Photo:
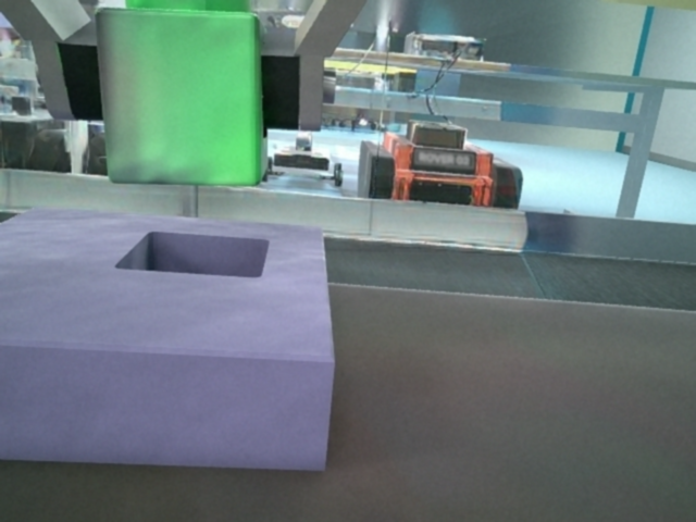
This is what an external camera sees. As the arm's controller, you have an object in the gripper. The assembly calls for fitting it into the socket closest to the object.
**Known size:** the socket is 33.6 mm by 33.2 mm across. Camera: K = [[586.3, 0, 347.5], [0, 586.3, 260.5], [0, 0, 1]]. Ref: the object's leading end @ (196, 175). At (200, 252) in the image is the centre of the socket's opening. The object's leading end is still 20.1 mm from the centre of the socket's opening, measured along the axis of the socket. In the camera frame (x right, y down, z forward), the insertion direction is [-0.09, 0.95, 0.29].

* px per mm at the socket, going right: 4.1

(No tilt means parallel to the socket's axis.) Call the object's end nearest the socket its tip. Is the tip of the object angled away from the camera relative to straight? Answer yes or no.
no

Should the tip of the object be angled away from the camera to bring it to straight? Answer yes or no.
yes
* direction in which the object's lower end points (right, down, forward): [-0.03, 0.96, 0.28]
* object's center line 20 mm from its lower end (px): (193, 87)

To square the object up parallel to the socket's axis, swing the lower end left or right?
left

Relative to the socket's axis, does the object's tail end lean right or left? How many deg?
3° left
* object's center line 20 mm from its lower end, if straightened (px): (198, 88)

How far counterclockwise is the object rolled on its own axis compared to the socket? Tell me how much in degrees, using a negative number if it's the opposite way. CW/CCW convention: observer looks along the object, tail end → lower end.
1

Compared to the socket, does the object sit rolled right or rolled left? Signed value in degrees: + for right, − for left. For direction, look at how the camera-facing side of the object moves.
1

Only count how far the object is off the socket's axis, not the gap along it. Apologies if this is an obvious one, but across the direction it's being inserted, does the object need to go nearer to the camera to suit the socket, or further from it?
further

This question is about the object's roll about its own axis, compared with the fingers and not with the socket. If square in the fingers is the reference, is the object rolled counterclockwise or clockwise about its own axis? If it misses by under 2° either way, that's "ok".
ok
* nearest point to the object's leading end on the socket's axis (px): (201, 173)
